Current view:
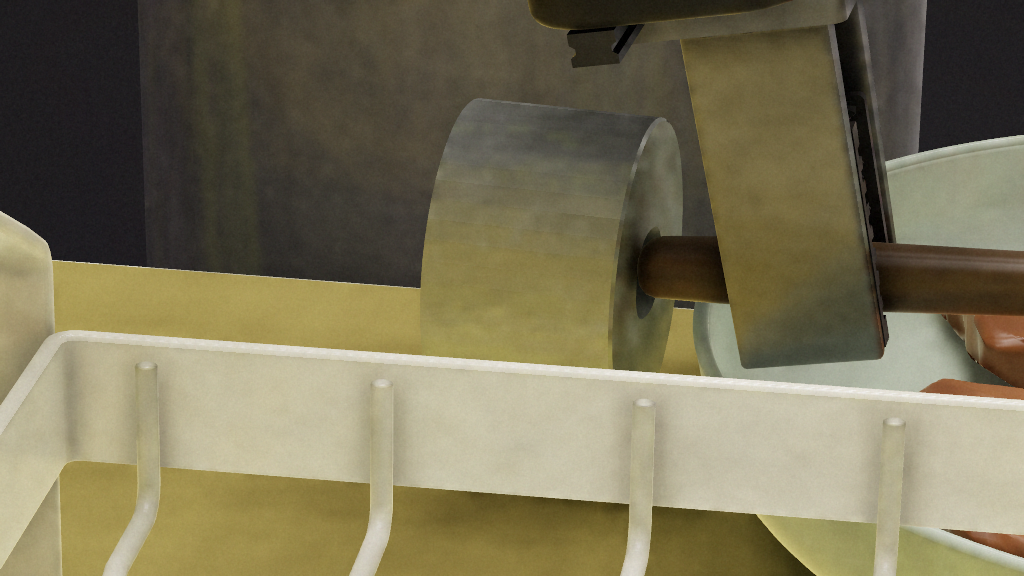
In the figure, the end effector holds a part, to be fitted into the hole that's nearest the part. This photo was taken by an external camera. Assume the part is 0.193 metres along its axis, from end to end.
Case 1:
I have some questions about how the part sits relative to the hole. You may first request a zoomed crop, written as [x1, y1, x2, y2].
[570, 80, 940, 450]
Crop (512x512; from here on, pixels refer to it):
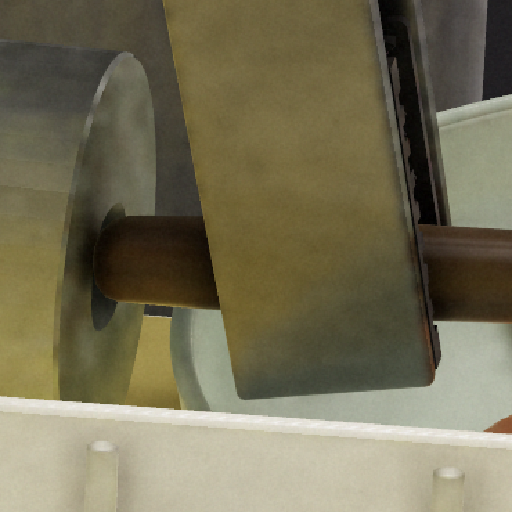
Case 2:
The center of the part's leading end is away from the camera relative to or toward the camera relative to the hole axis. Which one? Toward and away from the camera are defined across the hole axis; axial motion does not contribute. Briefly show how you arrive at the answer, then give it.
Leading end at (98, 258), hole at (108, 266)
Gap along the axis ≈ 0.5 mm
Pushed straight in, it lands at (94, 257)
Its miss has a component of 15.8 px toward the camera
Scale that way ≈ 1.66 px/mm
Offset = 15.8 / 1.66 = 9.5 mm
Answer: Toward
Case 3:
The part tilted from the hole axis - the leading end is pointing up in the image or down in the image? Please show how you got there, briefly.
Leading end at (98, 258)
30 mm back along its center line: (342, 266)
If it were straight, that would be at (341, 286)
The difference has a component of 19.4 px up in the image
At about 8.34 px/mm, that's 19.4 / 8.34 = 2.3 mm
Its back end leans asin(2.3 / 30) = 4° that way, so its leading end points down in the image
Answer: Down
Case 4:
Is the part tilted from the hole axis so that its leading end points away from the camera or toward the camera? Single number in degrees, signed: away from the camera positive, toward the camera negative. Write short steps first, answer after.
If it were straight, the part would be seen about 78° from end-on
It's seen about 77° from end-on
Its back end leans 78 - 77 = 1° toward the camera, so its leading end points away from the camera
Answer: 1
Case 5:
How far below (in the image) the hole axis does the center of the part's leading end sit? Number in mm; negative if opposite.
-0.9
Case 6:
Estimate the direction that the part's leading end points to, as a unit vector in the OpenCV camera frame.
[-0.97, -0.04, 0.25]
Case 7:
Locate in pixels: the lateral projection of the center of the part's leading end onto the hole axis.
(113, 267)
